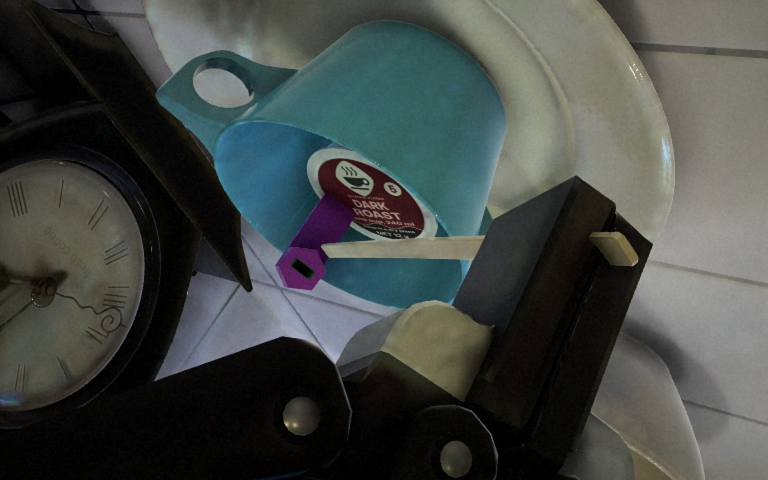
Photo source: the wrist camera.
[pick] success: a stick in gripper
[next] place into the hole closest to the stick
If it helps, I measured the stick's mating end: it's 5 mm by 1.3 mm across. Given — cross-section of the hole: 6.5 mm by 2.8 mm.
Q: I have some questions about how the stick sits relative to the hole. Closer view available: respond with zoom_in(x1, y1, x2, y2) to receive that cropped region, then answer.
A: zoom_in(290, 210, 390, 310)
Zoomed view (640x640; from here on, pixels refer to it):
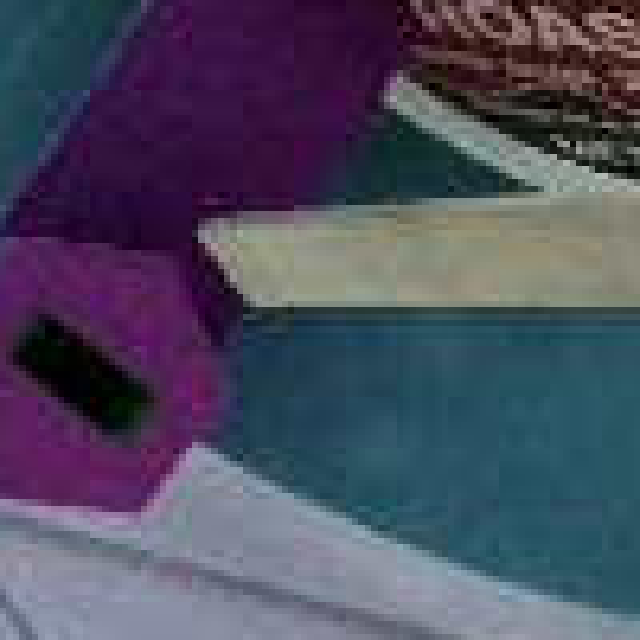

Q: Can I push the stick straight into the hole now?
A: Not yet. Tilt the stick's tail end 5 degrees left, pivoting on its leading end. Turn it 16 degrees counterclockwise, as seen from its tail end. Shift the stick 7 mm left and 6 mm down in the image. Then guide it straight in.
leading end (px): (231, 261)
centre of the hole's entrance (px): (82, 376)
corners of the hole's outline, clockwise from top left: (46, 314), (151, 393), (117, 438), (12, 359)
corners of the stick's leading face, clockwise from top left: (193, 229), (212, 214), (269, 292), (249, 307)
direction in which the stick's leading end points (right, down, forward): [-0.28, 0.01, 0.96]
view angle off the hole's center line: 6 degrees
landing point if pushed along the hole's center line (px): (229, 261)
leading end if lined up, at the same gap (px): (83, 376)
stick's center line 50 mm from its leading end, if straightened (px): (393, 252)
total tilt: 5 degrees
